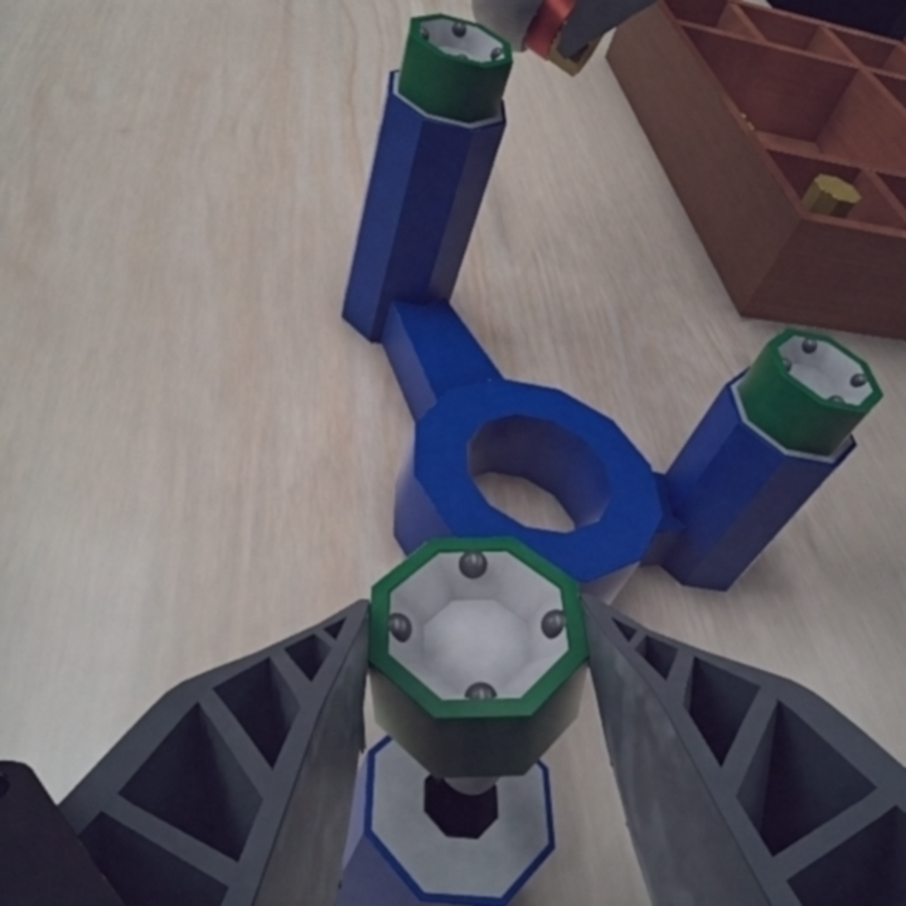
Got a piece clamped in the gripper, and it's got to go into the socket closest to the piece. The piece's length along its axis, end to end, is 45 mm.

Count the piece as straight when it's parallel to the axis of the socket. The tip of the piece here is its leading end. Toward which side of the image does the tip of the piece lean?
Right
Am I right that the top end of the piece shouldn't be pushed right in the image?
No
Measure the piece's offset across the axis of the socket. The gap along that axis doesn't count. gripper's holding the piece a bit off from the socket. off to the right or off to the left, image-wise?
to the left
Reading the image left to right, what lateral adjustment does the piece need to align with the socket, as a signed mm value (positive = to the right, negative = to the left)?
+1 mm
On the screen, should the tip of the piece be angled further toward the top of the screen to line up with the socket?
Yes
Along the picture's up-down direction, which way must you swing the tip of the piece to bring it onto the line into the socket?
Upward
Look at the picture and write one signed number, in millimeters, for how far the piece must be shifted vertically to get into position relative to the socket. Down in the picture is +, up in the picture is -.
+1 mm
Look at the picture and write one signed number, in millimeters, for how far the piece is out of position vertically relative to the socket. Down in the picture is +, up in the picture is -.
-1 mm
